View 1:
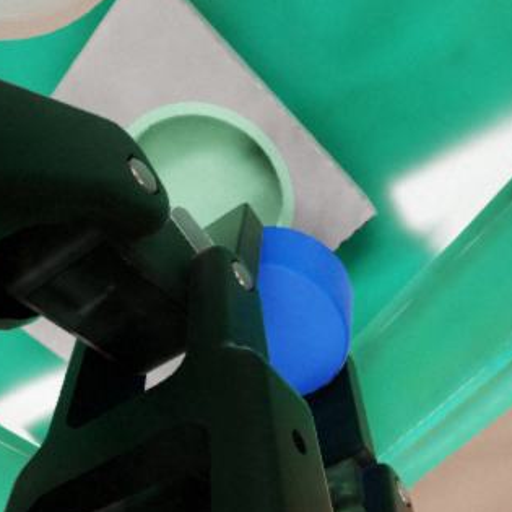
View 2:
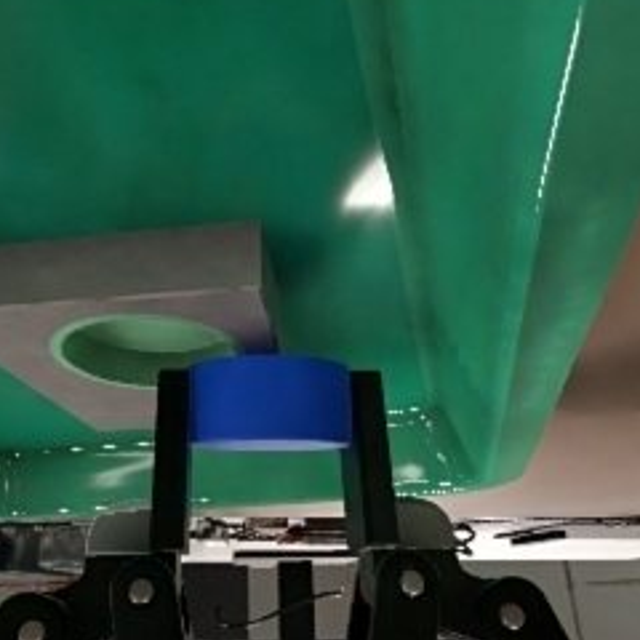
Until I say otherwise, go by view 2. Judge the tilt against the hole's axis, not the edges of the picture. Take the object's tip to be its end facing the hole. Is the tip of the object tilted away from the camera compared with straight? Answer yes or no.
no
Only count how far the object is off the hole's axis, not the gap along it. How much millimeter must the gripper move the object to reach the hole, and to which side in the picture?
27.8 mm to the left
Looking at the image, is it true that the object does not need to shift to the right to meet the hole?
Yes
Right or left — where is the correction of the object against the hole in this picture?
Left
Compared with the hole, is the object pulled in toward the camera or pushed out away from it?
Pulled in
